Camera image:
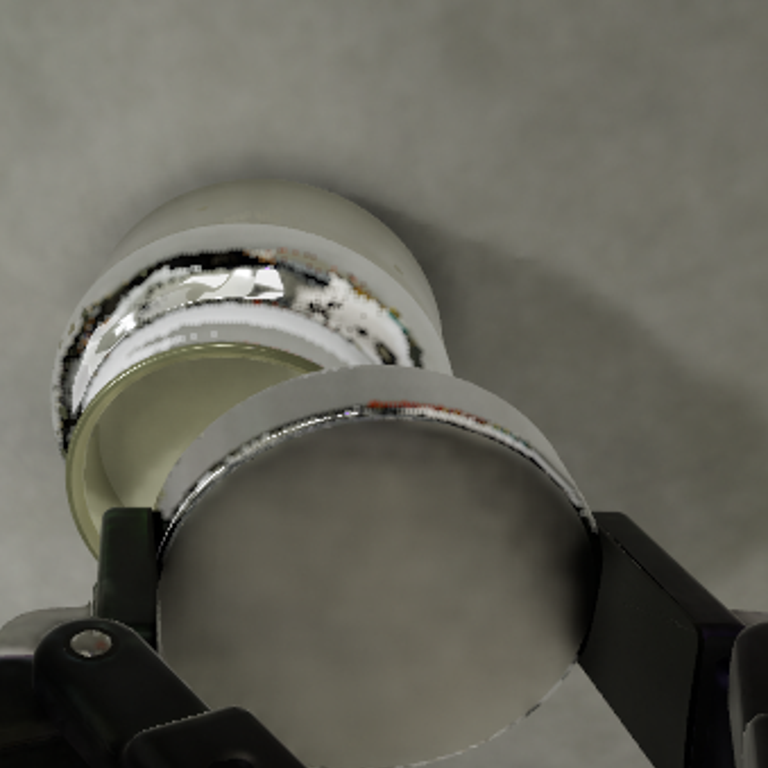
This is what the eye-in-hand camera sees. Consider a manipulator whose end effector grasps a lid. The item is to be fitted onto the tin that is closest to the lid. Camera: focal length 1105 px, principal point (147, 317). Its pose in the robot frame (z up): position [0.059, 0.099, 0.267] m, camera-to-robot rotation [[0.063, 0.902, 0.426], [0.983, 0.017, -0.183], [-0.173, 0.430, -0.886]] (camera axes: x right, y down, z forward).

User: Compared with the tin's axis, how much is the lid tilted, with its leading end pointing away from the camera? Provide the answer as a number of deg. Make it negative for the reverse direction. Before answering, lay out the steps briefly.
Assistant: Leading end at (359, 553)
10 mm back along its center line: (371, 597)
If it were straight, that would be at (359, 597)
The difference has a component of 1.4 px towards the camera
At about 5.63 px/mm, that's 1.4 / 5.63 = 0.2 mm
Its rear end leans asin(0.2 / 10) = 1° that way, so its leading end points away from the camera
Final answer: 1
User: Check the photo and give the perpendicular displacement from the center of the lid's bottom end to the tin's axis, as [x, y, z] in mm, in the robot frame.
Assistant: [8.1, -21.7, 0.0]
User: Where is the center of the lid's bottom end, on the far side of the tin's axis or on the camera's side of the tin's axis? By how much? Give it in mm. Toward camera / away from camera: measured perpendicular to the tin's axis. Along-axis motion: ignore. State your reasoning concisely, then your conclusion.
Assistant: Leading end at (359, 553), tin at (232, 499)
Gap along the axis ≈ 24.0 mm
Pushed straight on, it lands at (359, 465)
Its miss has a component of 48.4 px towards the camera
Scale that way ≈ 4.87 px/mm
Offset = 48.4 / 4.87 = 9.9 mm
Final answer: 9.9 mm to the camera's side
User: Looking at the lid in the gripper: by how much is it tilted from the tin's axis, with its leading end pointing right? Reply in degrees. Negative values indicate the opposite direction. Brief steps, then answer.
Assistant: Leading end at (359, 553)
10 mm back along its center line: (371, 597)
If it were straight, that would be at (359, 597)
The difference has a component of 11.7 px right
At about 7.25 px/mm, that's 11.7 / 7.25 = 1.6 mm
Its rear end leans asin(1.6 / 10) = 9° that way, so its leading end points left
Final answer: -9
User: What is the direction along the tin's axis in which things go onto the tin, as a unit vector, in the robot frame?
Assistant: [0.00, 0.00, -1.00]
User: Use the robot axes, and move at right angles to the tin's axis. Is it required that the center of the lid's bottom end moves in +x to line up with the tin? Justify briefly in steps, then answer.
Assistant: Move right ≈ -21.0 mm, along [0.09, 1.00, 0.00]
Move away from the camera ≈ 9.9 mm, along [1.00, -0.09, 0.00]
x: -21.0 × 0.09 + 9.9 × 1.0 = 8.0 mm
Final answer: Yes
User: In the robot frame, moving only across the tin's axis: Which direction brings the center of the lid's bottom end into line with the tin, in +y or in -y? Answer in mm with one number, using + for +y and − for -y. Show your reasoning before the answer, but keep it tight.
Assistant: Move right ≈ -21.0 mm, along [0.09, 1.00, 0.00]
Move away from the camera ≈ 9.9 mm, along [1.00, -0.09, 0.00]
y: -21.0 × 1.0 + 9.9 × -0.09 = -21.9 mm
Final answer: -21.9
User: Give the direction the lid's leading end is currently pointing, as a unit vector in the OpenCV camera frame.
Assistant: [0.01, -0.42, 0.91]
